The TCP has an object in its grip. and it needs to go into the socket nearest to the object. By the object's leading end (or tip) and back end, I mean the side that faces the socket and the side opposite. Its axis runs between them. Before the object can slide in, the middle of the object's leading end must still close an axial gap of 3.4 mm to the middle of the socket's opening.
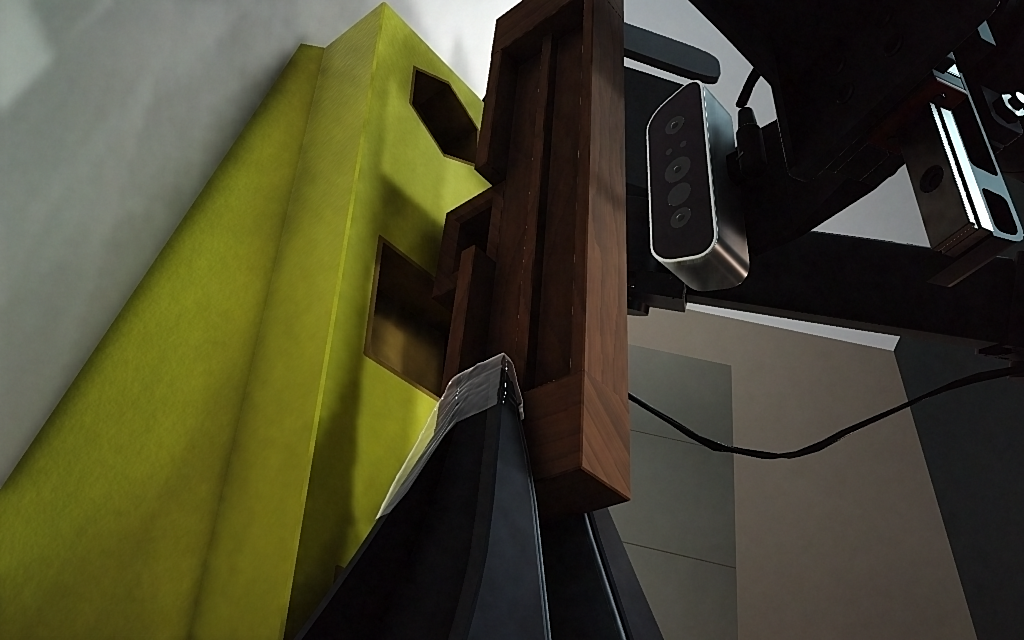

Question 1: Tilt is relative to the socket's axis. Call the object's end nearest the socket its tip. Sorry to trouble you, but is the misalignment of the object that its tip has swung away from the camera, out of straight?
Yes

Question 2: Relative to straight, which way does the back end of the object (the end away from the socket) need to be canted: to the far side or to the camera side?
Far side
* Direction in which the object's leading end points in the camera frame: [-0.76, 0.36, 0.55]

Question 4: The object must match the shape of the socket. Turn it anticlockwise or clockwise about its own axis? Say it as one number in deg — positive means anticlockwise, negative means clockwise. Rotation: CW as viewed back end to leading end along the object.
2.5
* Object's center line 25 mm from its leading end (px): [561, 249]

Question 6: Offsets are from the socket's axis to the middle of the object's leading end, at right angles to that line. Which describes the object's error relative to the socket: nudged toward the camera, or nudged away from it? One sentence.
It's nudged away from the camera.

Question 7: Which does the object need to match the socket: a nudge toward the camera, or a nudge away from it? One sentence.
It needs a nudge toward the camera.
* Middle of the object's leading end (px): [483, 289]
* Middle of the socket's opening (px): [431, 333]
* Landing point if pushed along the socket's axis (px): [472, 294]
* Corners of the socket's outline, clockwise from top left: [383, 241], [481, 317], [479, 423], [369, 352]
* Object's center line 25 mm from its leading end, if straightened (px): [564, 246]
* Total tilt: 4.5°
